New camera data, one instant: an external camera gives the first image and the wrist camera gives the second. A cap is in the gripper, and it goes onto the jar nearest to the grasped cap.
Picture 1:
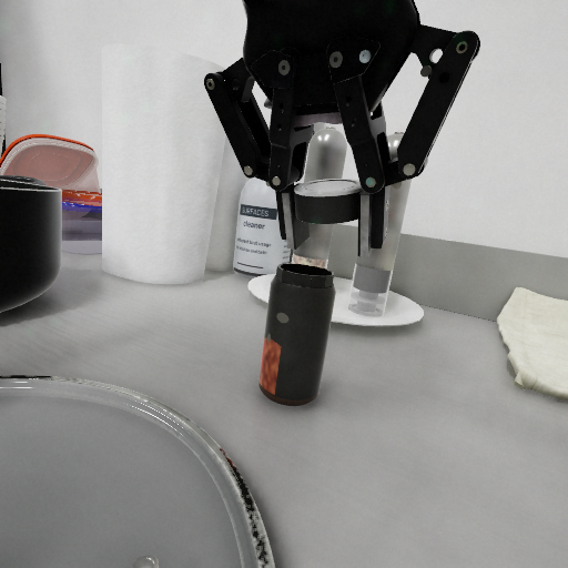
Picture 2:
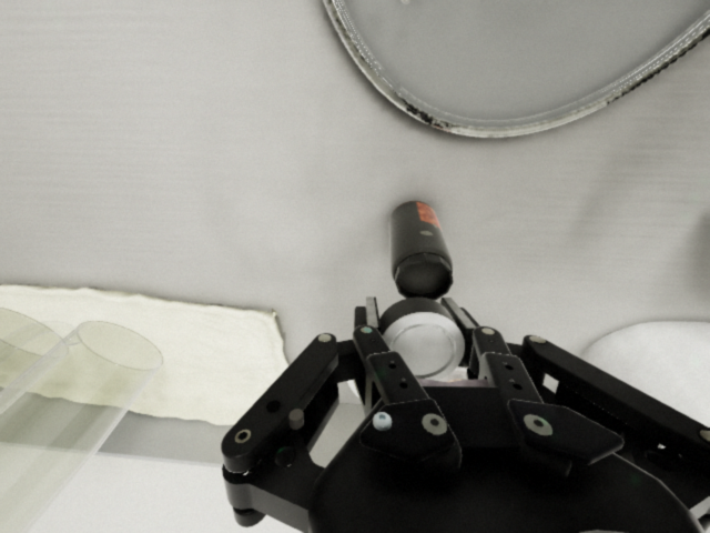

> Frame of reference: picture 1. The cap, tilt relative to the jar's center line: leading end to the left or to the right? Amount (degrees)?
10 degrees right

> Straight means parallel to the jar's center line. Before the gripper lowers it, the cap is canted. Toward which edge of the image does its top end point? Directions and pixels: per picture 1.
Left

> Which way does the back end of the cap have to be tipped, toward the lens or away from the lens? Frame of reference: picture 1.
Away from the lens

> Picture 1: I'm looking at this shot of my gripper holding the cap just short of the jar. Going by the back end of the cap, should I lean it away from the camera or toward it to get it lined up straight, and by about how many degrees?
Away from the camera, 14°

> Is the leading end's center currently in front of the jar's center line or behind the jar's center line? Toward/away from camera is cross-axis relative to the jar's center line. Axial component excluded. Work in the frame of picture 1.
Behind

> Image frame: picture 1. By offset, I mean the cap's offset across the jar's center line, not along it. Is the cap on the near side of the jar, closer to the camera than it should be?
No
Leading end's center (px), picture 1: (330, 214)
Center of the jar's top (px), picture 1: (305, 269)
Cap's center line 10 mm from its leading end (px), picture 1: (330, 197)
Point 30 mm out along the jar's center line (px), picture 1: (312, 220)
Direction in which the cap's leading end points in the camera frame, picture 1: [0.08, 0.89, 0.44]
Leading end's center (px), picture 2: (414, 331)
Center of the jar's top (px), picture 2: (423, 282)
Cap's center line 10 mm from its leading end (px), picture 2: (418, 342)
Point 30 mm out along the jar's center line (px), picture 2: (430, 318)
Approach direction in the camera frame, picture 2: [0.08, -0.60, 0.79]
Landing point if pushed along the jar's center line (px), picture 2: (409, 287)
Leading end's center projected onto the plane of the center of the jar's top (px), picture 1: (321, 271)
